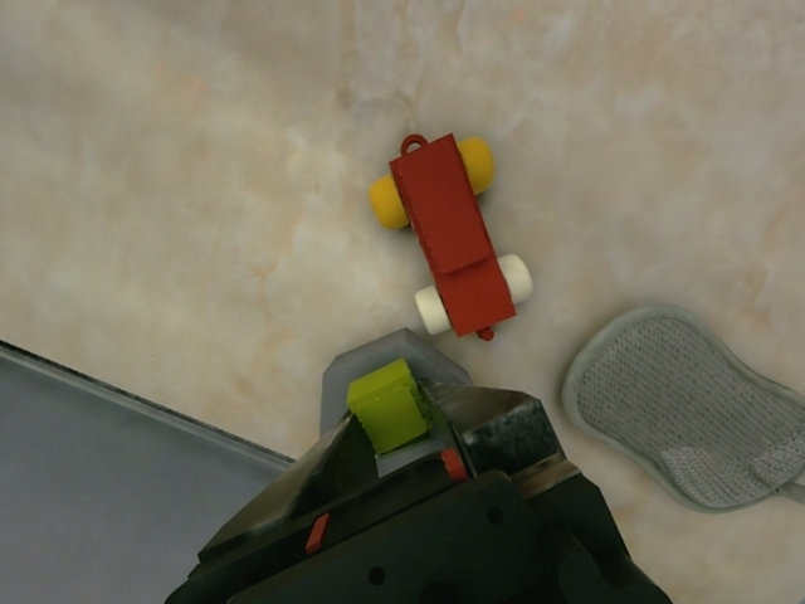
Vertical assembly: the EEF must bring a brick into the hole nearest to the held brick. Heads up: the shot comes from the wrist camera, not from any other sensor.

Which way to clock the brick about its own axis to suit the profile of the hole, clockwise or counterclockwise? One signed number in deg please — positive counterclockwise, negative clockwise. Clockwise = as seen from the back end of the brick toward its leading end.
-1
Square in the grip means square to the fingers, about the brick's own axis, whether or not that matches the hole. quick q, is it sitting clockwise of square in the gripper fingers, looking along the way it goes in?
no
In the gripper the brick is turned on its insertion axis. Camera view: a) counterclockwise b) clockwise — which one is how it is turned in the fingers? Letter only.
a
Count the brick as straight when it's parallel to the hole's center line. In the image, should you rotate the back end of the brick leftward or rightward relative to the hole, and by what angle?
Leftward, 9°
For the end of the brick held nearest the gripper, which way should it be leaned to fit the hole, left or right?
left
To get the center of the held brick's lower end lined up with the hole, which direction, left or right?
right
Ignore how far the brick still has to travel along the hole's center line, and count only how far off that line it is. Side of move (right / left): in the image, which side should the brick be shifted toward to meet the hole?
Right
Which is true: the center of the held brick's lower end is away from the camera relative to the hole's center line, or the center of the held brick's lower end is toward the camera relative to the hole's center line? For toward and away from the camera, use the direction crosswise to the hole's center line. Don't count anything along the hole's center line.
toward
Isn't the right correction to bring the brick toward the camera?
No
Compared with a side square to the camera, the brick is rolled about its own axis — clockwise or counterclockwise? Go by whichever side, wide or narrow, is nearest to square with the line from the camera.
counterclockwise
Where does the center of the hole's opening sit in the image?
(395, 424)
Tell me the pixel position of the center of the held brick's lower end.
(388, 394)
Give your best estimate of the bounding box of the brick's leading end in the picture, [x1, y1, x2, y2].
[349, 357, 426, 430]
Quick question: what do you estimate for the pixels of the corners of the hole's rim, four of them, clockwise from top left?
(358, 410), (409, 390), (431, 437), (381, 456)
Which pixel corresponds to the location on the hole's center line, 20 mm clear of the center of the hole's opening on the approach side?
(392, 449)
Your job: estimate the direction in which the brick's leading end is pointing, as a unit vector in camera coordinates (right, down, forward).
[-0.13, -0.16, 0.98]
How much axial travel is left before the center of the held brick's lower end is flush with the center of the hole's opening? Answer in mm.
6 mm
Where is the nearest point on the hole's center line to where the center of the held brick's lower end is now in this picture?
(394, 430)
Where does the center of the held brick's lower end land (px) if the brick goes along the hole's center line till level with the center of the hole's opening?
(389, 389)
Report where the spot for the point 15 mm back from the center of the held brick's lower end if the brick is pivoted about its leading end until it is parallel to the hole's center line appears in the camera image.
(386, 410)
